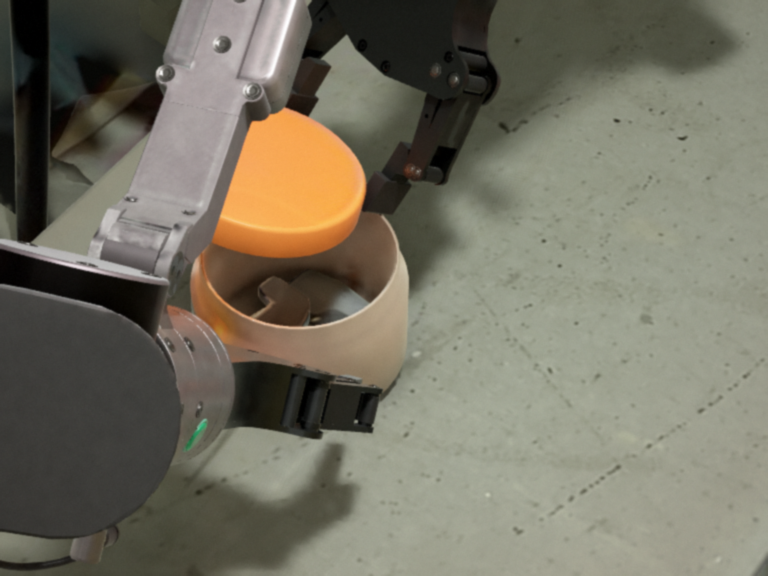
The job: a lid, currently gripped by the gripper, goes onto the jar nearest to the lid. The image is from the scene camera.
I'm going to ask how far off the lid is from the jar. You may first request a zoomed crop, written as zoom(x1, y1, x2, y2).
zoom(0, 0, 430, 430)
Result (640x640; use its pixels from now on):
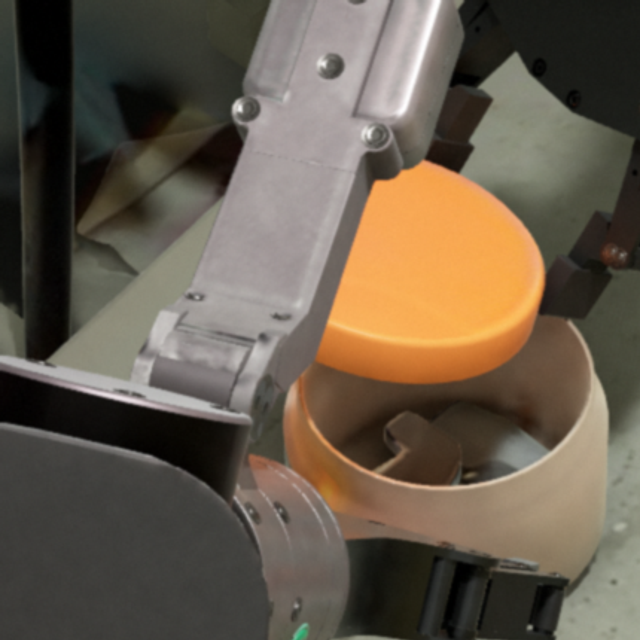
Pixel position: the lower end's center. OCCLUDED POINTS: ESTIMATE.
(378, 279)
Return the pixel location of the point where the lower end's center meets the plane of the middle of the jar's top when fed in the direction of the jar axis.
(379, 314)
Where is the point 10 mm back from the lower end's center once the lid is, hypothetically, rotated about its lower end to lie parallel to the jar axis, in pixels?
(377, 254)
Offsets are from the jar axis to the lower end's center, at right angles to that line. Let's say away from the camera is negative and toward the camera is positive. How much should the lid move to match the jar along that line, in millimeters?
+26 mm
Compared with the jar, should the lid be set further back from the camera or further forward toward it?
Further forward
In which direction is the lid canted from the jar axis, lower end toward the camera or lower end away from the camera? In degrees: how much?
9° toward
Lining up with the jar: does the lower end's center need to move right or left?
Right
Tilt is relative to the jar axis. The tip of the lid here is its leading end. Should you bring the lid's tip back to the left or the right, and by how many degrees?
The right, 14°
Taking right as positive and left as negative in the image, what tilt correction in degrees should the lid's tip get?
14°
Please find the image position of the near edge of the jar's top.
(448, 492)
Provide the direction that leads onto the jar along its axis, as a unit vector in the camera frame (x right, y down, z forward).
[-0.01, 0.67, 0.74]
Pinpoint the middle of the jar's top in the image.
(445, 379)
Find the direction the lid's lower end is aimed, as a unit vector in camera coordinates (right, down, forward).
[-0.25, 0.76, 0.60]
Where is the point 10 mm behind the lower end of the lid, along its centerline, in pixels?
(386, 251)
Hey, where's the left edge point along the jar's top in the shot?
(293, 382)
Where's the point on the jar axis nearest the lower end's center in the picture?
(444, 345)
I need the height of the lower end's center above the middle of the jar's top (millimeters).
14
